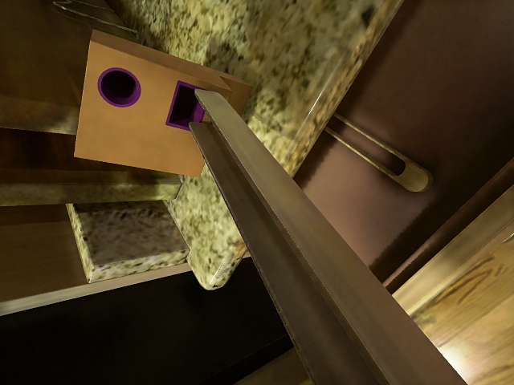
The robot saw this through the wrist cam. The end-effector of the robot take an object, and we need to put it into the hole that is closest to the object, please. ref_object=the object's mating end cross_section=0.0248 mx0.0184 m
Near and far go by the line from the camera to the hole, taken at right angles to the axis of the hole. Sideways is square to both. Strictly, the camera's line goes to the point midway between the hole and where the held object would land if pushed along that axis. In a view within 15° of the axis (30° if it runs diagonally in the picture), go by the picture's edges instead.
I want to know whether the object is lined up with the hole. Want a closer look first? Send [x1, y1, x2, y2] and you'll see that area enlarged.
[140, 30, 270, 160]
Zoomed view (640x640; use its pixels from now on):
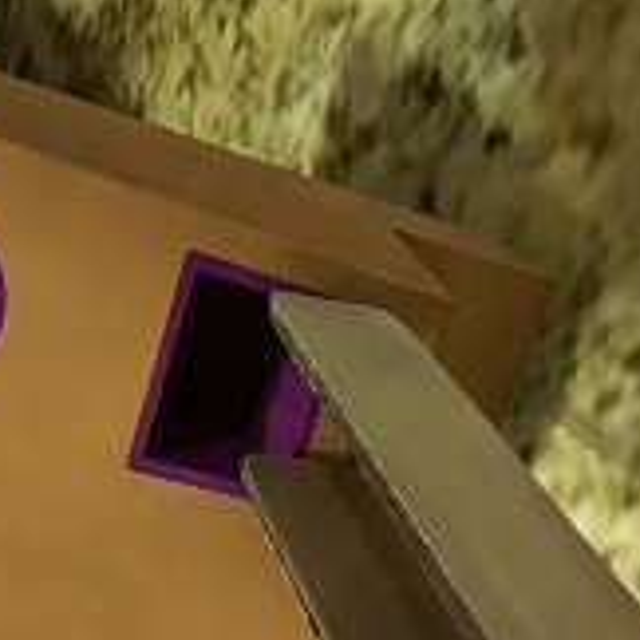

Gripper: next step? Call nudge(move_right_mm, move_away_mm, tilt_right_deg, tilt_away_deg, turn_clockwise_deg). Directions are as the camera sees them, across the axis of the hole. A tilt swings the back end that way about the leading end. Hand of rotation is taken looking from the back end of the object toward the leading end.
nudge(-8.3, -3.5, 0, 0, 8)
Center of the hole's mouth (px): (240, 387)
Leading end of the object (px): (313, 390)
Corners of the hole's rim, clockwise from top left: (196, 269), (339, 317), (280, 492), (141, 457)
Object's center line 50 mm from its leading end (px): (421, 558)
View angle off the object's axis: 24°
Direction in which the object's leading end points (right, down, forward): [-0.37, -0.58, 0.73]
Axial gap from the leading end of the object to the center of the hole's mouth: 4 mm
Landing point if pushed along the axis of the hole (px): (306, 379)
